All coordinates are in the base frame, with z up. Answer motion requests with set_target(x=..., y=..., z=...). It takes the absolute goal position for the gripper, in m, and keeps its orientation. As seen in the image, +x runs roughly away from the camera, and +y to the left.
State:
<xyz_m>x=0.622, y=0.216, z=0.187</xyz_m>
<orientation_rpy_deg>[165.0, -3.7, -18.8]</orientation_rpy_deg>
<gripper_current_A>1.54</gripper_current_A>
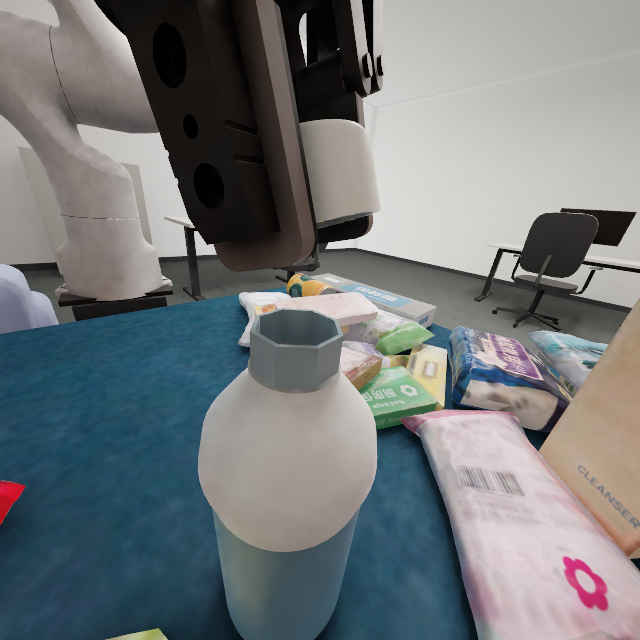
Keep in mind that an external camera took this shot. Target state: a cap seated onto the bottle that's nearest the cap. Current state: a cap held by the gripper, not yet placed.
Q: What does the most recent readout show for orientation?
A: [165.0, -3.7, -18.8]
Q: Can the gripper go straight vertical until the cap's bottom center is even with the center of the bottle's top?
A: set_target(x=0.622, y=0.216, z=0.157)
